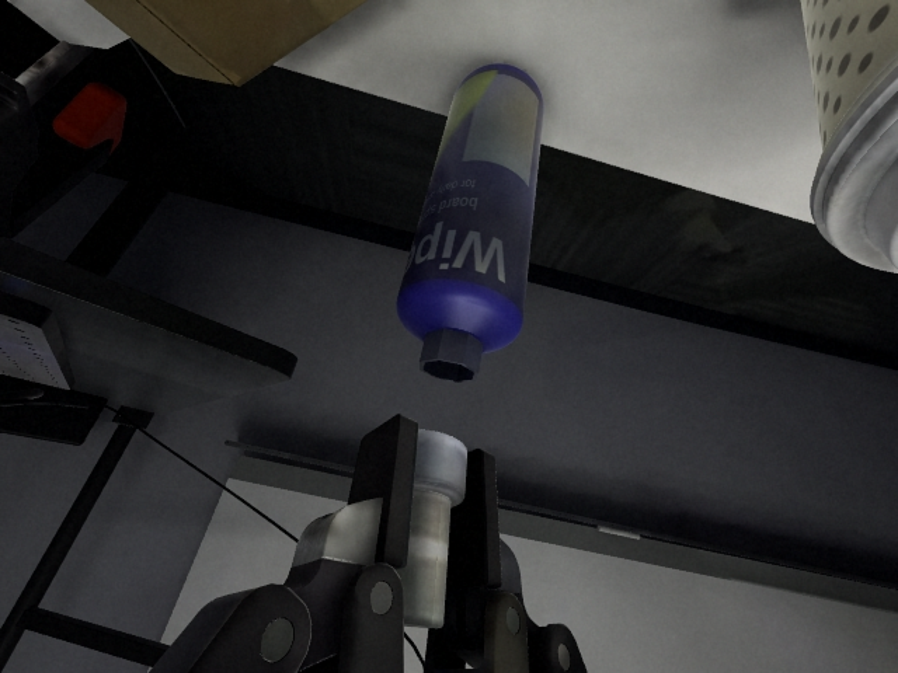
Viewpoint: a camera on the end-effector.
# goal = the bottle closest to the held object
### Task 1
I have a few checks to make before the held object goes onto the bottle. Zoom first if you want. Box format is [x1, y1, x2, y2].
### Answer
[250, 270, 620, 640]
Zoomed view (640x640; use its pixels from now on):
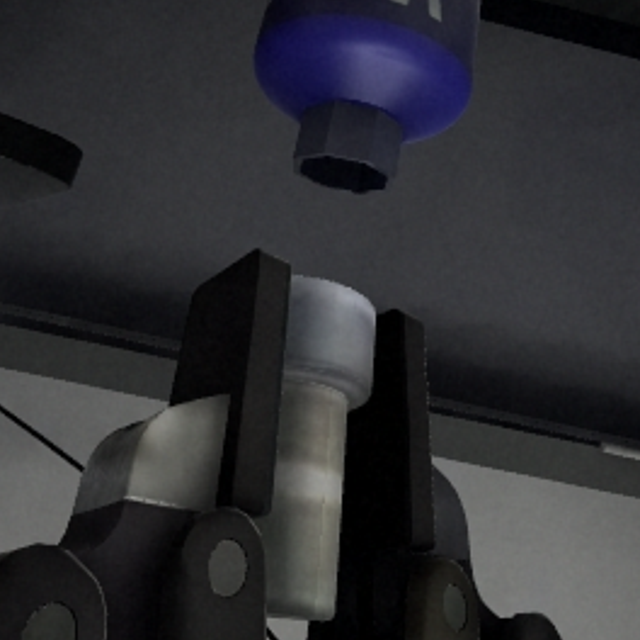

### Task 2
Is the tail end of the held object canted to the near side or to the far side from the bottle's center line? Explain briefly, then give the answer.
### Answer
If it were straight, the held object would be seen about 83° from end-on
It's seen about 67° from end-on
Its tail end leans 83 - 67 = 16° to the near side, so its leading end points to the far side
Answer: Near side

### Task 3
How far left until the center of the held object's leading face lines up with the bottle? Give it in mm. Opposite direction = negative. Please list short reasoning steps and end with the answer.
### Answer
Leading end at (300,309), bottle at (342,175)
Gap along the axis ≈ 29.1 mm
Pushed straight on, it lands at (329,168)
Its miss has a component of 14.0 px left
Scale that way ≈ 4.68 px/mm
Offset = 14.0 / 4.68 = 3.0 mm
Answer: -3.0

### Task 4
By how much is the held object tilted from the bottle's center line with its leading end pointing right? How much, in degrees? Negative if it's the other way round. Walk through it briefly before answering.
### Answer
Leading end at (300,309)
30 mm back along its center line: (280,490)
If it were straight, that would be at (264,489)
The difference has a component of 16.3 px right
At about 6.04 px/mm, that's 16.3 / 6.04 = 2.7 mm
Its tail end leans asin(2.7 / 30) = 5° that way, so its leading end points left
Answer: -5

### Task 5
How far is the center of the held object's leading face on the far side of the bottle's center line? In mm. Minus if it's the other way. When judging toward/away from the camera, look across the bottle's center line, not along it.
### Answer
-2.2
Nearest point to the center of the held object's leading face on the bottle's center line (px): (315,314)
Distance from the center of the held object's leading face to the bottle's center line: 3.7 mm
